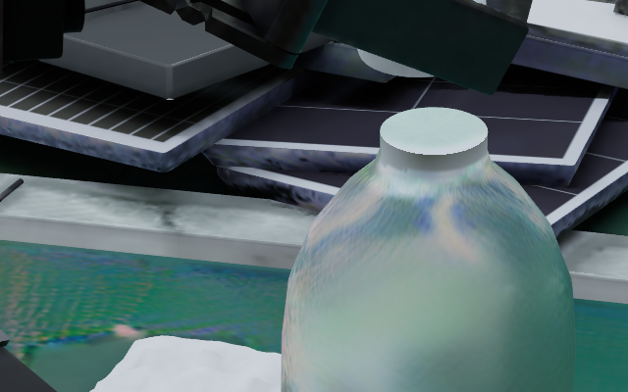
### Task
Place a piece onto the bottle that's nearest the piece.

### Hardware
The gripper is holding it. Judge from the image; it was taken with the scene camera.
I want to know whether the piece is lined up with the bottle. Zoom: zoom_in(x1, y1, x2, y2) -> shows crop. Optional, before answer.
zoom_in(290, 0, 530, 240)
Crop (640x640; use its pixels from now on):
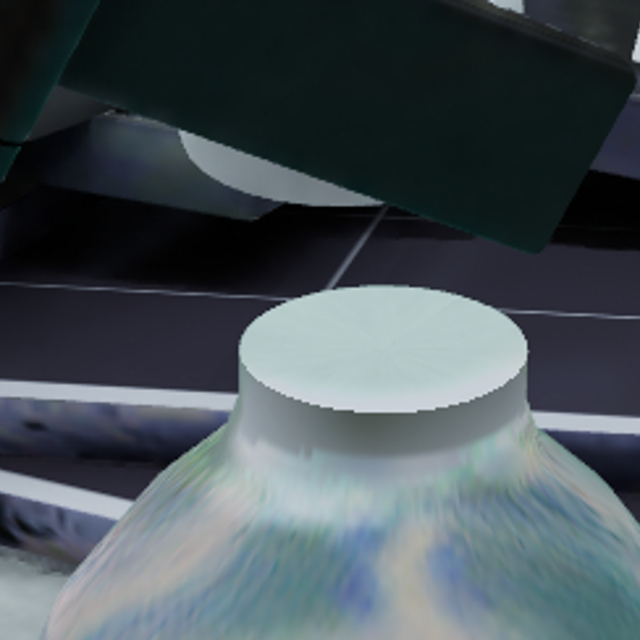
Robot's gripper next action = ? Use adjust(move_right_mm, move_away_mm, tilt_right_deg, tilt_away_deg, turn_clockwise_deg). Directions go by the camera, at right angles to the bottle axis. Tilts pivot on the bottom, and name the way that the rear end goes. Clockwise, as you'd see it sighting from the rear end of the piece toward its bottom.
adjust(3.2, 2.0, 2, 2, 0)
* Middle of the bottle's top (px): (383, 348)
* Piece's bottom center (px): (353, 128)
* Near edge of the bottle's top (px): (383, 413)
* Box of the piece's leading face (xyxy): [179, 52, 527, 207]
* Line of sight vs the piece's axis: 63.6°
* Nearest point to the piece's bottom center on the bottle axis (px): (384, 120)
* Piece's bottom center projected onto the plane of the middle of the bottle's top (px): (352, 356)
